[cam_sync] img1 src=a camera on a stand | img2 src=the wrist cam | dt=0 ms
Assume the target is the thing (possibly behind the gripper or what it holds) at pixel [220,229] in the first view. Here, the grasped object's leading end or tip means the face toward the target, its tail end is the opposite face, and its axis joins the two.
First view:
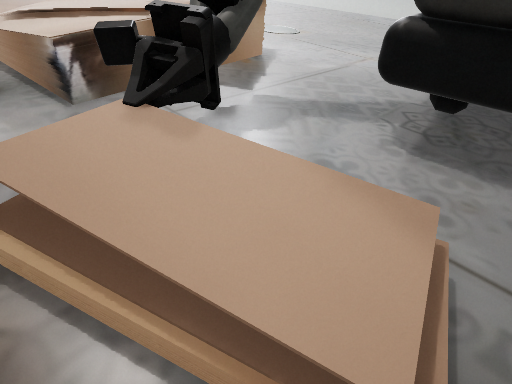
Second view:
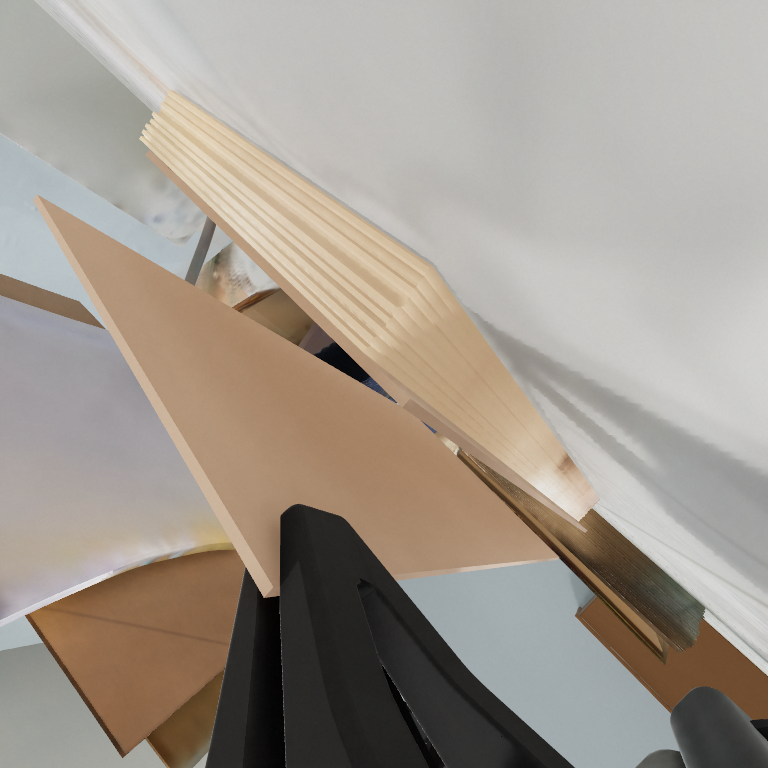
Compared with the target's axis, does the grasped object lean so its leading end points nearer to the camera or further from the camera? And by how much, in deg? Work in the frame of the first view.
1.1° further
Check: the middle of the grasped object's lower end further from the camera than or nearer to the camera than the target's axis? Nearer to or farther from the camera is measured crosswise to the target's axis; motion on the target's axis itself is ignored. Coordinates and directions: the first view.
Further
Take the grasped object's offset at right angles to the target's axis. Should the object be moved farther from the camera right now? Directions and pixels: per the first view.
No
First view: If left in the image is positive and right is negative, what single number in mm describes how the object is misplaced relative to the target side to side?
+10.8 mm
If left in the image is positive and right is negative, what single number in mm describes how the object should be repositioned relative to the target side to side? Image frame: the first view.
-10.8 mm
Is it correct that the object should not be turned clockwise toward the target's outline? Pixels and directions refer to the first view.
Yes
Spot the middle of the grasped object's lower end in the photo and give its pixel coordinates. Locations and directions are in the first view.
(203, 185)
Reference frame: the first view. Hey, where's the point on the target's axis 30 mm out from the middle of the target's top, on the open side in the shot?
(221, 189)
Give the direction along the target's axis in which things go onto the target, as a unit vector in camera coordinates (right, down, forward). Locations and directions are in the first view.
[-0.08, 0.82, 0.56]
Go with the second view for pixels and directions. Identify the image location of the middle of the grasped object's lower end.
(391, 440)
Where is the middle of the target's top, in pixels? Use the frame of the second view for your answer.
(433, 403)
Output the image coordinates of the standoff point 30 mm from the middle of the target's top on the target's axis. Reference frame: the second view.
(390, 451)
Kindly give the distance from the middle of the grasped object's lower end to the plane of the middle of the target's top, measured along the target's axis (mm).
23.4
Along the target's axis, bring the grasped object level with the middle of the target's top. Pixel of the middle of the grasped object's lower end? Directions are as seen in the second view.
(428, 400)
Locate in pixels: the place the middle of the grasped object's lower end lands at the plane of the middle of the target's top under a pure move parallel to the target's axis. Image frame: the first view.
(203, 215)
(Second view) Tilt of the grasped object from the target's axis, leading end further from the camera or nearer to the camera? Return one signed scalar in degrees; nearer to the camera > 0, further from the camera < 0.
1.5
